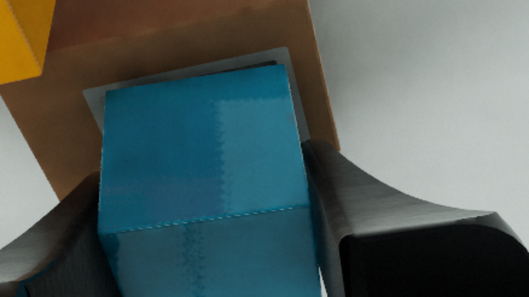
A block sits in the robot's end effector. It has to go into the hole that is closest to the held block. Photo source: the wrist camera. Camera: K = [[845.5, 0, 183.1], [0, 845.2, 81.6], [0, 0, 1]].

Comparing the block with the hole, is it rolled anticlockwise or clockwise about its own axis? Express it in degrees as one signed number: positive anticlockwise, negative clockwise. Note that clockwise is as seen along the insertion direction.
-5.4
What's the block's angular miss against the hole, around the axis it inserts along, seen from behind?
5.4 degrees clockwise
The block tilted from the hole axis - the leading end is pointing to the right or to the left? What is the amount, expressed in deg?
1.5° left
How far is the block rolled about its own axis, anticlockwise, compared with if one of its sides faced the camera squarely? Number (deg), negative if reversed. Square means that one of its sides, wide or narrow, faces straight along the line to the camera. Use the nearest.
6.0
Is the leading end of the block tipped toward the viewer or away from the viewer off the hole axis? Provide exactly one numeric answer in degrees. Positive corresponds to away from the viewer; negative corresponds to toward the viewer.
-1.1
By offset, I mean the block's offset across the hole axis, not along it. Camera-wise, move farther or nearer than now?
Farther
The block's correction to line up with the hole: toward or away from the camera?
Away
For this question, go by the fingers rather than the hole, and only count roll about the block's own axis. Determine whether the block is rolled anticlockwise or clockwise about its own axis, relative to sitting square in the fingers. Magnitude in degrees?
0.5° clockwise
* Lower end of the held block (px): [208, 138]
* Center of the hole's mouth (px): [208, 141]
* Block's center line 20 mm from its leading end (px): [213, 206]
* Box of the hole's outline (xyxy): [98, 59, 308, 212]
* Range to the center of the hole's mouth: 19.9 cm
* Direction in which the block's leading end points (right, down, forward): [-0.03, -0.66, 0.75]
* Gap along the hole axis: 3 mm
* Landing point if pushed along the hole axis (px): [207, 131]
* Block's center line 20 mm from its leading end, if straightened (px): [210, 204]
